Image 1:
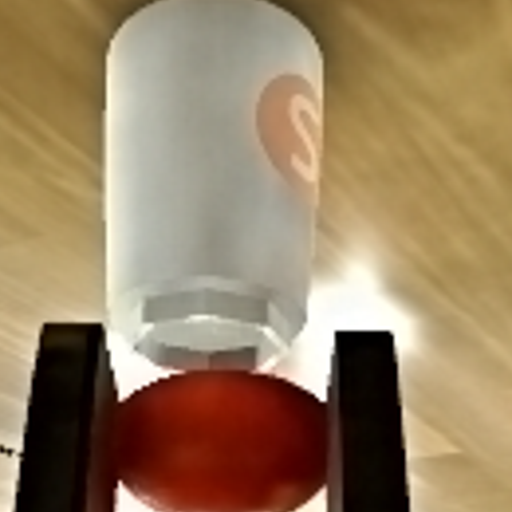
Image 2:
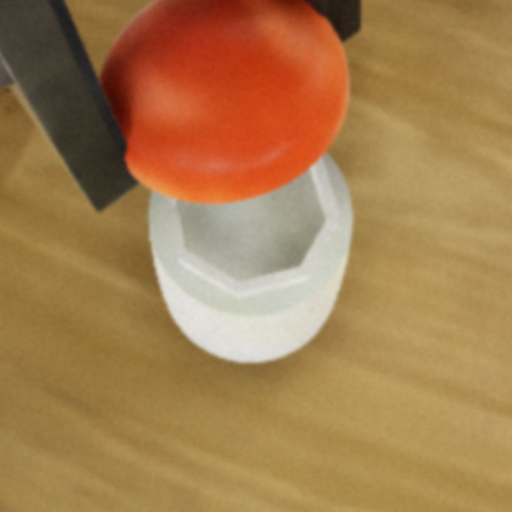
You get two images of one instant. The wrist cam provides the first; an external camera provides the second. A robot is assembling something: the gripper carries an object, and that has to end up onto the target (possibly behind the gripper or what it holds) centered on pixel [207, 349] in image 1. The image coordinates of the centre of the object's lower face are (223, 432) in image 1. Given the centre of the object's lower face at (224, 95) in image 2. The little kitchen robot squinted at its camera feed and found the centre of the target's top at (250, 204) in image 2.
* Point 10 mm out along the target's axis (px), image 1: (205, 416)
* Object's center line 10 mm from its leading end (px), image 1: (221, 502)
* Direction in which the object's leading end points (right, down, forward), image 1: [0.01, -0.83, 0.56]
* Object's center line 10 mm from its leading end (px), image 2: (209, 39)
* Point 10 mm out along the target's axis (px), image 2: (251, 180)
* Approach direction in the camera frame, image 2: [-0.14, 0.41, 0.90]
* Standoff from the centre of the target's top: 15 mm
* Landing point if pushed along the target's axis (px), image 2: (227, 142)
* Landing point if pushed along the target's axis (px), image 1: (225, 324)

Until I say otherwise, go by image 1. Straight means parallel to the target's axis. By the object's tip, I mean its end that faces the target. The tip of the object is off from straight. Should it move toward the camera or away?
toward

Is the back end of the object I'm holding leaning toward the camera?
Yes.

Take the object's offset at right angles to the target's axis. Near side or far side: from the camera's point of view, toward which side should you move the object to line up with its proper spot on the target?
Far side

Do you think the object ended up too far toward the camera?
Yes

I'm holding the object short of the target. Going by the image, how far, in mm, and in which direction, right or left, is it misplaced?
2 mm, right

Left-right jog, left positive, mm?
2 mm

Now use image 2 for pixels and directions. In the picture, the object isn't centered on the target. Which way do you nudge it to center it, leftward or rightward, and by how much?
Rightward, 3 mm

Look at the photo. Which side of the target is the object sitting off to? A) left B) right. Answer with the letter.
A
